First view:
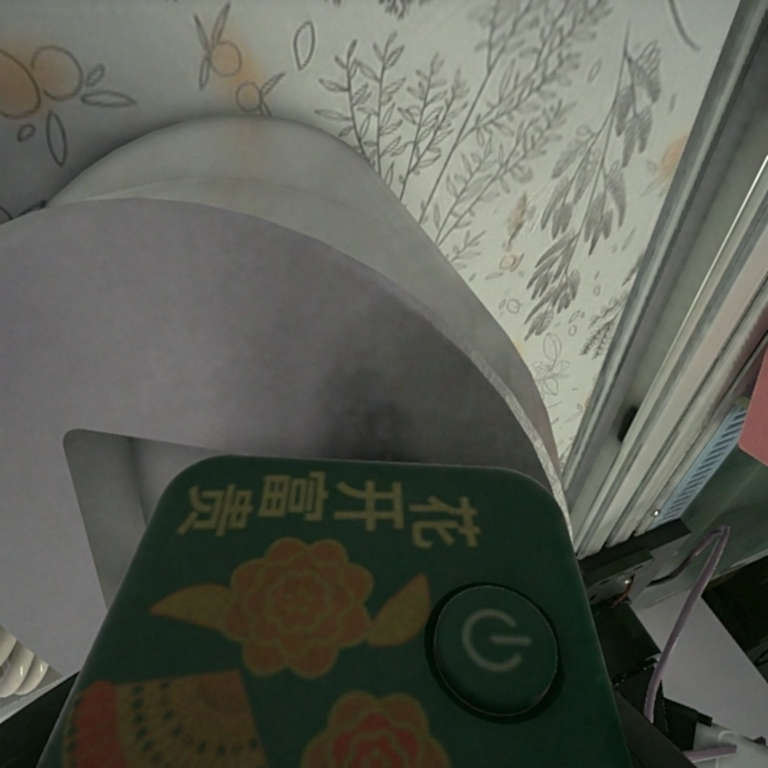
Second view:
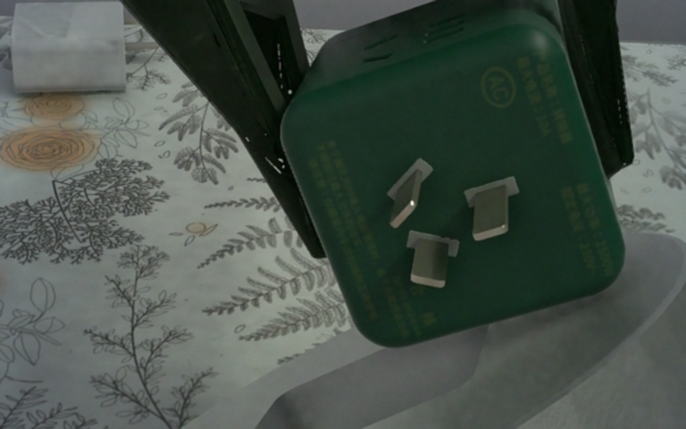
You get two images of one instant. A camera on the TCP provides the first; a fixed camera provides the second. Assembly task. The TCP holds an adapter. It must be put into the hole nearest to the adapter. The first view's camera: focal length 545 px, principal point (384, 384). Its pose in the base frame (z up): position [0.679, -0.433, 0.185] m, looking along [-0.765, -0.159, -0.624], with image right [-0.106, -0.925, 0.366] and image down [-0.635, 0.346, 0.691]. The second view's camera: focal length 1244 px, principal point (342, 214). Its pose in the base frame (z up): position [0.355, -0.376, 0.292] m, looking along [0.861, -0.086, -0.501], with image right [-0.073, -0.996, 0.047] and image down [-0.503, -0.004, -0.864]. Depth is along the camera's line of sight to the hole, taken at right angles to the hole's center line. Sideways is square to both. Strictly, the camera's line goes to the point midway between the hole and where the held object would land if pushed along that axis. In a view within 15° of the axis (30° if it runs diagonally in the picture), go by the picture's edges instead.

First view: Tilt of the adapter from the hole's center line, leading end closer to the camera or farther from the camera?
Closer
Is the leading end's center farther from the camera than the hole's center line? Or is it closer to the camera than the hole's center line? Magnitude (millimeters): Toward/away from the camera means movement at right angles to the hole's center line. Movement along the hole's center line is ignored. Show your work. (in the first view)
The first view: leading end at (364, 557), hole at (211, 559)
The second view: leading end at (499, 272), hole at (362, 389)
Let g be the gap along the axis, d the offset away from the first view's camera, and s the offset to the right in the first view
s ≈ 27.4 mm
In the first view it looks -12.6 mm out along the axis: 0.79 g + 0.61 d - 0.08 s = -12.6
In the second view it looks 9.1 mm out along the axis: 0.98 g - 0.17 d - 0.14 s = 9.1
Solving: g = 8.4 mm, d = -27.9 mm
So: Closer, 27.9 mm
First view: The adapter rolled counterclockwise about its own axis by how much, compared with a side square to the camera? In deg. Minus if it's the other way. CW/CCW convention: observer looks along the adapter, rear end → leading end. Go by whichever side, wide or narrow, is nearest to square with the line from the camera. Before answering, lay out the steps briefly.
Across its leading end, its midline runs from (230, 551) to (499, 564)
Square to the camera, that would run from (229, 548) to (498, 567)
So it's rolled about 2° counterclockwise
So: 2
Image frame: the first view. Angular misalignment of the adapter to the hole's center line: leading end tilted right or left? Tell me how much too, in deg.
Left, 12 deg
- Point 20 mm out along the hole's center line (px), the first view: (162, 638)
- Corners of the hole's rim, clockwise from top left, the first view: (57, 424), (346, 469), (341, 672), (110, 626)
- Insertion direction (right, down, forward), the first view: [0.17, -0.45, 0.87]
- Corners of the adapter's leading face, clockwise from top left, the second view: (404, 253), (598, 196), (617, 295), (384, 358)
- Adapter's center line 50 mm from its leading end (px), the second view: (425, 64)
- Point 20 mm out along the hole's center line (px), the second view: (321, 307)
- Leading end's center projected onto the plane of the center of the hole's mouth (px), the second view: (515, 304)
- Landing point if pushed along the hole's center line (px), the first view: (373, 527)
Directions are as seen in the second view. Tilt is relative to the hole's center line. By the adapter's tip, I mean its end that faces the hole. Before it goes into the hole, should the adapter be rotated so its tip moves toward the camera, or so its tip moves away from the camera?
It should be rotated so its tip moves toward the camera.
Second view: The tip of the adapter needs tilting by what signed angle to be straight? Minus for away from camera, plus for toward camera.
+13°
